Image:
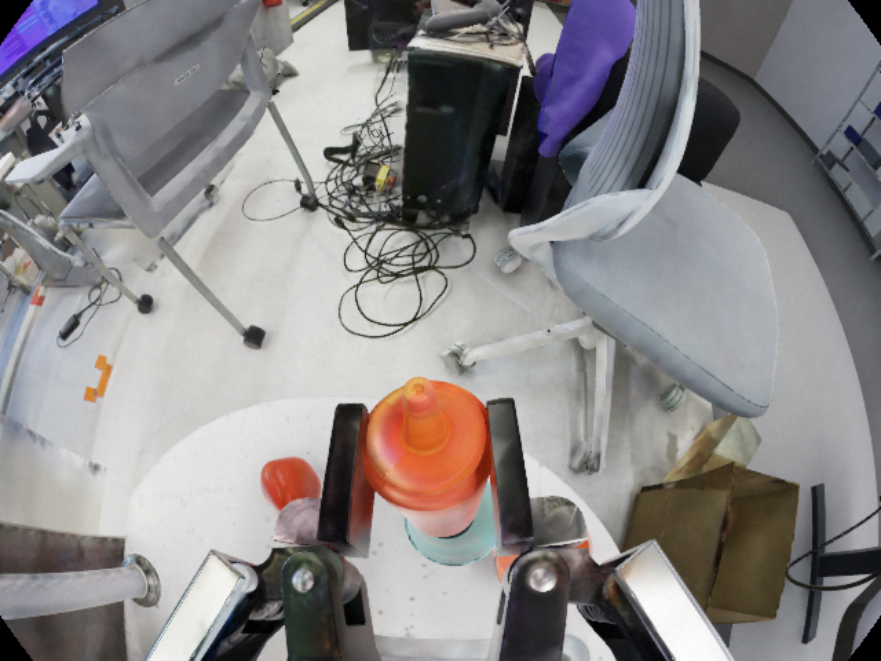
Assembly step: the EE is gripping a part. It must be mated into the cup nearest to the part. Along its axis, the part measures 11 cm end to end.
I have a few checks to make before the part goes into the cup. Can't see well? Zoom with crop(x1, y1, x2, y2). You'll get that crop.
crop(310, 390, 520, 600)
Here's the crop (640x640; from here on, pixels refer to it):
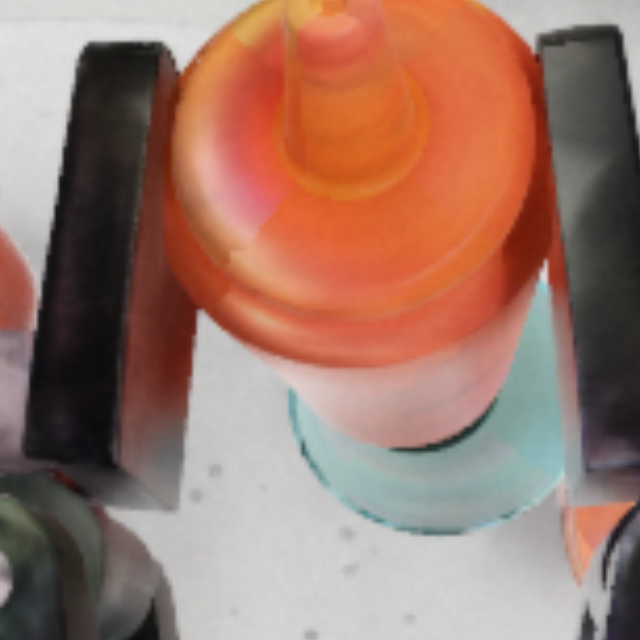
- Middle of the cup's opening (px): (444, 393)
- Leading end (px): (400, 339)
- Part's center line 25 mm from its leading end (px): (396, 320)
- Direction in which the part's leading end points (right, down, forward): [0.02, 0.55, 0.84]
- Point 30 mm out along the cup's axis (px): (465, 406)

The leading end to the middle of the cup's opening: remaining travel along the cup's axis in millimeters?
Hard to tell from nearly end-on: about 0 to 17 mm. A look from the side would help.
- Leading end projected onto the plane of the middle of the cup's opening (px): (398, 339)
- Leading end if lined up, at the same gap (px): (447, 395)

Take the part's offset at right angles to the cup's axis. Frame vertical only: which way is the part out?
Toward the top

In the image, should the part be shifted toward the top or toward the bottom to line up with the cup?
Toward the bottom

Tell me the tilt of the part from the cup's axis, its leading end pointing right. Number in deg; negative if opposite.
4.0

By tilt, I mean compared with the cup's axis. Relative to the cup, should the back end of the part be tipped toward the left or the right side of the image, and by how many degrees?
Toward the right side, 4.0 degrees

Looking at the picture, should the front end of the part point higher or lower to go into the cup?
higher

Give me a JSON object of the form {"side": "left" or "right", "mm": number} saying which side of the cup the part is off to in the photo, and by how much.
{"side": "left", "mm": 7.2}

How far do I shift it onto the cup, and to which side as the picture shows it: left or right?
7.2 mm to the right
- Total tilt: 7.8°
